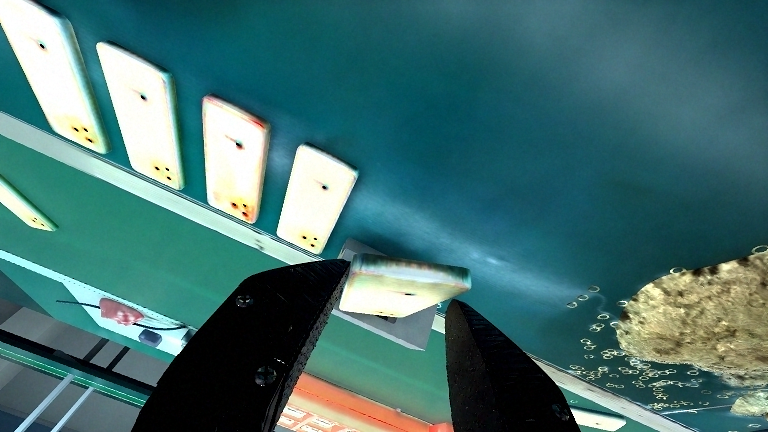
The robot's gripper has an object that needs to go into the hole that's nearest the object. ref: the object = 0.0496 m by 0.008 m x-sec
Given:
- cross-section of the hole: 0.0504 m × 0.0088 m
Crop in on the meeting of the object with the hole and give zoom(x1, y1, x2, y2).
zoom(270, 192, 510, 432)
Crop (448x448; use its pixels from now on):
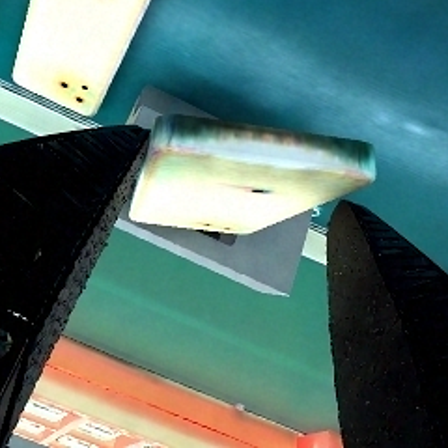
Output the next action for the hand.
Swing the object's tail end 5 degrees down in the image and 7 degrees away from the camera, pivoting on its leading end. Roll it 16 degrees clockwise, as seen from its tail end. Shift the object 2.9 mm up in the image and 0.6 mm towards the camera. Then push it straight in.
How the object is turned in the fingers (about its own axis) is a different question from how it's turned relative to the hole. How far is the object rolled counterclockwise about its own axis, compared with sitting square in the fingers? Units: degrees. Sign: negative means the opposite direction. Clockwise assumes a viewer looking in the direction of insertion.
12
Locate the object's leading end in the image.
[190, 218]
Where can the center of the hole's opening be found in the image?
[183, 212]
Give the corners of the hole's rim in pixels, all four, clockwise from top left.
[133, 177], [240, 227], [233, 247], [124, 197]
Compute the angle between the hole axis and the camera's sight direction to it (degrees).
16 degrees
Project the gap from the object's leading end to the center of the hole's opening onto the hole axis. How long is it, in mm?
Hard to tell at this size: about 3 to 27 mm. A closer look would settle it.
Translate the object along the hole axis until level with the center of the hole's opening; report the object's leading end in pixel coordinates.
[186, 219]
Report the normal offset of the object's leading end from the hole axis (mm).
2.9 mm
